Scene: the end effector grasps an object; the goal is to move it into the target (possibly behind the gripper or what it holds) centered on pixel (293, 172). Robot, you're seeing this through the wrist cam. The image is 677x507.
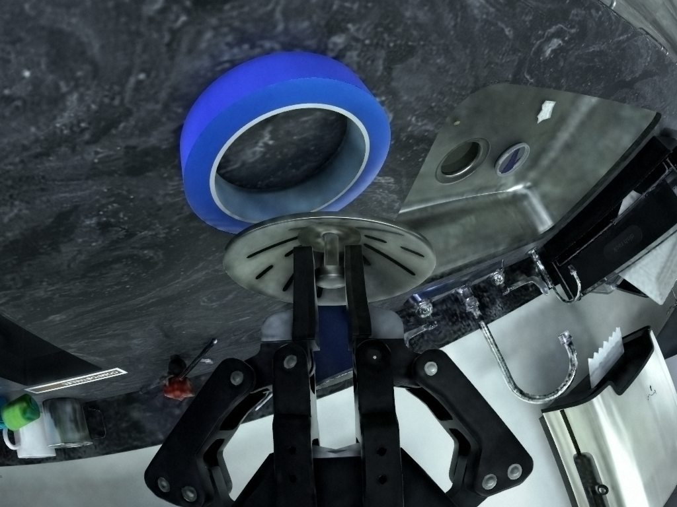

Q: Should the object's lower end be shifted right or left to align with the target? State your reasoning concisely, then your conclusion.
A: Leading end at (328,235), target at (293,172)
Gap along the axis ≈ 38.7 mm
Pushed straight in, it lands at (300,170)
Its miss has a component of 7.2 px right
Scale that way ≈ 2.07 px/mm
Offset = 7.2 / 2.07 = 3.5 mm
Final answer: Left
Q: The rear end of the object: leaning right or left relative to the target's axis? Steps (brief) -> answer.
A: Leading end at (328,235)
20 mm back along its center line: (329,278)
If it were straight, that would be at (346,275)
The difference has a component of 17.6 px left
At about 2.51 px/mm, that's 17.6 / 2.51 = 7.0 mm
Its rear end leans asin(7.0 / 20) = 20° that way, so its leading end points right
Final answer: Left
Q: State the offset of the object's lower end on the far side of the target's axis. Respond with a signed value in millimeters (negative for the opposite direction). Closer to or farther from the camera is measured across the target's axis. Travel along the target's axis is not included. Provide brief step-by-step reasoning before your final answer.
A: Leading end at (328,235), target at (293,172)
Gap along the axis ≈ 38.7 mm
Pushed straight in, it lands at (300,170)
Its miss has a component of 1.1 px to the far side
Scale that way ≈ 1.32 px/mm
Offset = 1.1 / 1.32 = 0.8 mm
Final answer: 0.8
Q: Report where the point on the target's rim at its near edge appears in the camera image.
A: (268,116)
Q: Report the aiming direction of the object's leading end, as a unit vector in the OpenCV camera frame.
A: [-0.02, -0.90, 0.44]
